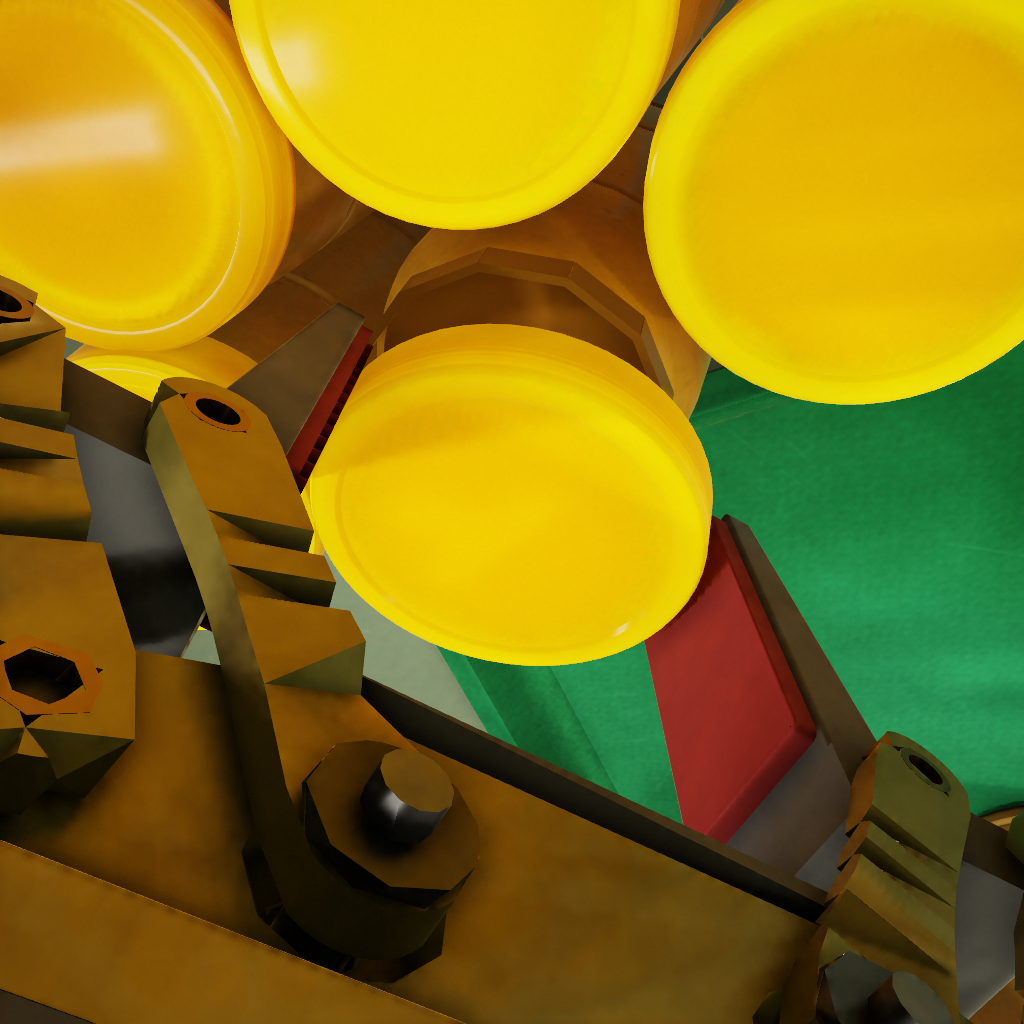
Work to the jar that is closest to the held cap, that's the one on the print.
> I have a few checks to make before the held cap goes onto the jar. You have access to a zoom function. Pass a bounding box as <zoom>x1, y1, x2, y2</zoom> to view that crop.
<zoom>200, 130, 770, 700</zoom>
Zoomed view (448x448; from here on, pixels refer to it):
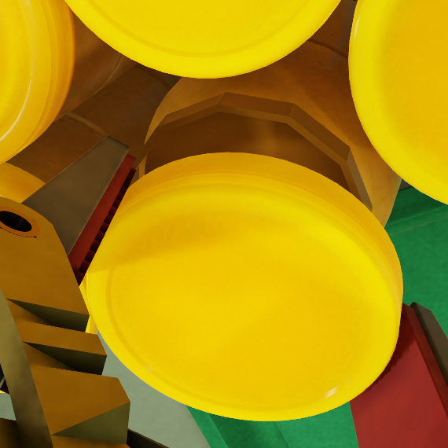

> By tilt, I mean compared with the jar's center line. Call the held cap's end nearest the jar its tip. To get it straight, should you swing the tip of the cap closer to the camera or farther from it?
farther

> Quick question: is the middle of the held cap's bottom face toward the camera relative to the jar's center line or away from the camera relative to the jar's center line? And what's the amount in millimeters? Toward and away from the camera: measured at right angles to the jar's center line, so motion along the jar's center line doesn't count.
2.6 mm away

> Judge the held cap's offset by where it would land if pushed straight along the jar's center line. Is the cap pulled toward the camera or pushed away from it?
pushed

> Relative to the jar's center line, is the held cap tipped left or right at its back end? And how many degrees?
4° right

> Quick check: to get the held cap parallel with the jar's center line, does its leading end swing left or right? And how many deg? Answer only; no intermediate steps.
4° right
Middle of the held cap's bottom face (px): (247, 284)
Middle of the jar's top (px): (240, 228)
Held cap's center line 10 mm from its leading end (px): (238, 320)
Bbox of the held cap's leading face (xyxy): [100, 152, 401, 387]
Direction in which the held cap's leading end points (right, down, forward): [0.17, -0.67, 0.73]
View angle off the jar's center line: 31°
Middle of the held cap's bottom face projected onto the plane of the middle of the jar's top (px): (261, 248)
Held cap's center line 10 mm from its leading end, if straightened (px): (236, 314)
